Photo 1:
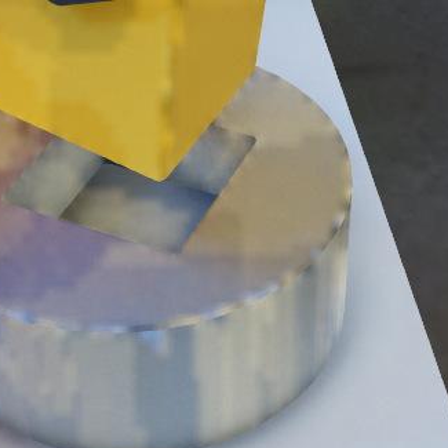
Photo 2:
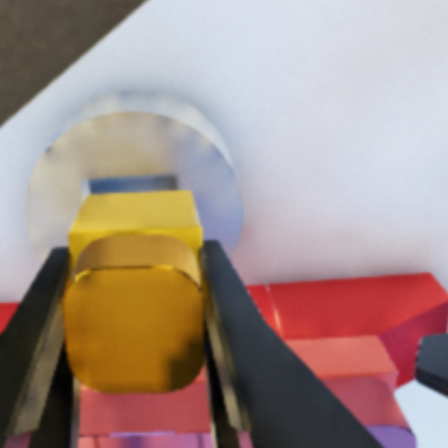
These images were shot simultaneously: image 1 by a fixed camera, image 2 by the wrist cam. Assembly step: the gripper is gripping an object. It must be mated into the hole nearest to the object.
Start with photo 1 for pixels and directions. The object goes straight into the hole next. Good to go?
No. Swing the object's tail end 7° left and 6° away from the camera, pivoting on its leading end. Roll it 2° counterclockwise, as seen from its tail end. Move the object 4.4 mm away from the camera. Then push it straight in.
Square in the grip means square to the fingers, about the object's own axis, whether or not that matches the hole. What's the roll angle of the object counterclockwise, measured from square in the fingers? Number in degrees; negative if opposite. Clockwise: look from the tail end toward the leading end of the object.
-1
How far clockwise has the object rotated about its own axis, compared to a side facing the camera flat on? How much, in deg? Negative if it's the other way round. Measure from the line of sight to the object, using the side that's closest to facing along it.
28
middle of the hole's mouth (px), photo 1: (133, 167)
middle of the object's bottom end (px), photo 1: (121, 82)
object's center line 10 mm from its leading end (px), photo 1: (124, 30)
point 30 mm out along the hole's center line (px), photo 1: (116, 11)
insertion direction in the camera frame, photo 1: [-0.05, 0.69, 0.72]
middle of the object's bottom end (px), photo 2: (140, 242)
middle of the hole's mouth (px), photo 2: (132, 220)
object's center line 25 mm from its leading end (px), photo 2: (138, 273)
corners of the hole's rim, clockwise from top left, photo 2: (79, 179), (176, 172), (182, 259), (91, 264)
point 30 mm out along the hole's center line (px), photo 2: (126, 265)
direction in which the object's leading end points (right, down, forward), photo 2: [0.08, -0.31, 0.95]
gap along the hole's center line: 20.4 mm
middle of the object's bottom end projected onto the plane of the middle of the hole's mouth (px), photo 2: (143, 214)
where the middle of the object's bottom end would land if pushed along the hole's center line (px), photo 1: (133, 185)
